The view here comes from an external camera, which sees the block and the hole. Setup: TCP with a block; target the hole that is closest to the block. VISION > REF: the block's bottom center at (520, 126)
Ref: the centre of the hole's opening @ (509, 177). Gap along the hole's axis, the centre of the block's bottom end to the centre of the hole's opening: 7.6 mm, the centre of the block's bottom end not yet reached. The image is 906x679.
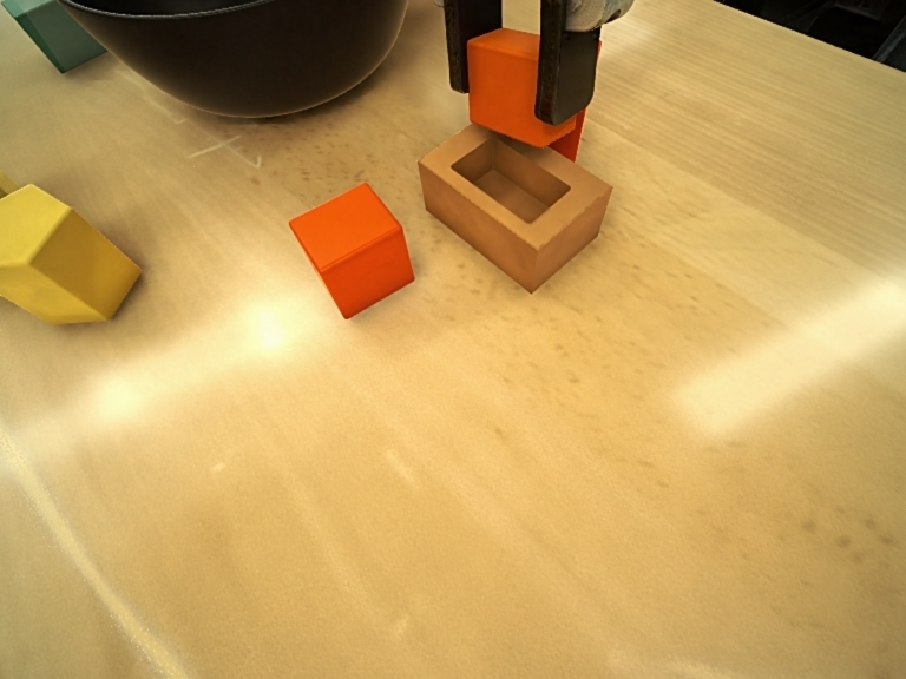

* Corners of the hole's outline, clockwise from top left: (448, 166), (492, 135), (573, 188), (529, 225)
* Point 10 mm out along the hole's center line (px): (510, 155)
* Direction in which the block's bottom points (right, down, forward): [0.10, 0.67, 0.74]
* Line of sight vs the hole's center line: 46°
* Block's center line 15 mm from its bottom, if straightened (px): (523, 89)
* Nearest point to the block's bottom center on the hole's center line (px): (510, 161)
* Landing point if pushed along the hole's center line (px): (519, 143)
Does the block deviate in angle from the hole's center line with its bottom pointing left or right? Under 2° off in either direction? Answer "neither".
Right
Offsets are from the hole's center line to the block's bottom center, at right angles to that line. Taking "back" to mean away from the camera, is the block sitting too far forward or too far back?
too far back
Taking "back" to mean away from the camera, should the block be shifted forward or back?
forward
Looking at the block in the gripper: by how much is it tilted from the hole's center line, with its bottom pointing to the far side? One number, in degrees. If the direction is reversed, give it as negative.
-15
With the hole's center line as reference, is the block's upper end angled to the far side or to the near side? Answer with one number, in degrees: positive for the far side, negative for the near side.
15
